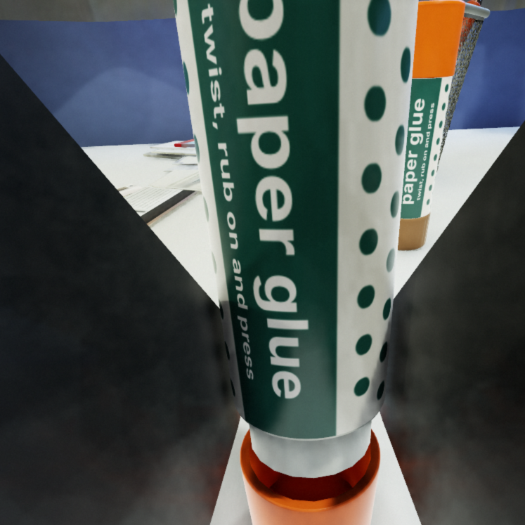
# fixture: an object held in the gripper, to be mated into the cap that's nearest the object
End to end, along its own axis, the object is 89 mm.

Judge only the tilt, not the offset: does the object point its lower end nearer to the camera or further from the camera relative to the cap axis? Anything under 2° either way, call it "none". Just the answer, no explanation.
nearer
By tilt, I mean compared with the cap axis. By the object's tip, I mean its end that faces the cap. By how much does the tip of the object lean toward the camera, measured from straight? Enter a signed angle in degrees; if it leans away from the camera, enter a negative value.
8°
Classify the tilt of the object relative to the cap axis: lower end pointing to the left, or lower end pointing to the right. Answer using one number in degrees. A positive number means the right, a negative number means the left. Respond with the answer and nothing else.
1
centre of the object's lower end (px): [310, 432]
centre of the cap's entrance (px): [309, 447]
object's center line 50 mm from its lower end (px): [300, 144]
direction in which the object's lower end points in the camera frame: [0.04, 0.86, 0.50]
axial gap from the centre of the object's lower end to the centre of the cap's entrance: 0.46 cm
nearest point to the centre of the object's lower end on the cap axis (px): [309, 431]
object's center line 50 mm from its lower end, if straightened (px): [304, 149]
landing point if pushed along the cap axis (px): [310, 448]
